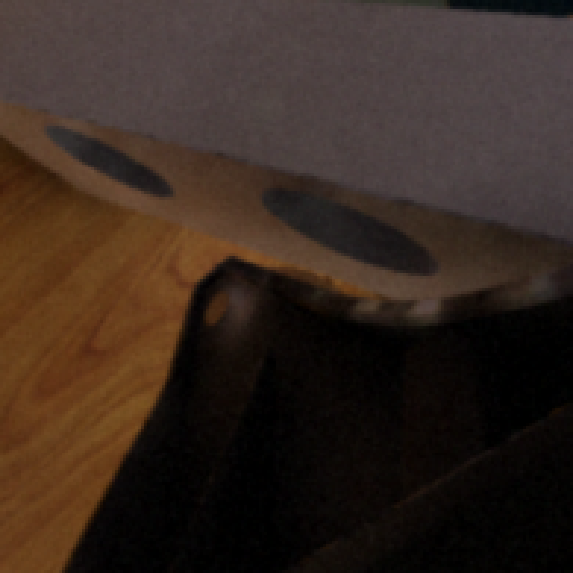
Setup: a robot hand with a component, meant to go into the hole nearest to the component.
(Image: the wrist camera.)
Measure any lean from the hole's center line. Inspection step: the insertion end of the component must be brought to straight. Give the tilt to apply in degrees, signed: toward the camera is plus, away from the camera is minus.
-4°

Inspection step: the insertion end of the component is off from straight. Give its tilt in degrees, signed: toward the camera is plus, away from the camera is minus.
4°

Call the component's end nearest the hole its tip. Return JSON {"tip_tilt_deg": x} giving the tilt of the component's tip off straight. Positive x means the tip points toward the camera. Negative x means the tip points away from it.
{"tip_tilt_deg": 4}

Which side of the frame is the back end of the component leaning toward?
Left

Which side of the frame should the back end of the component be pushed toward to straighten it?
Right

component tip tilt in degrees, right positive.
8
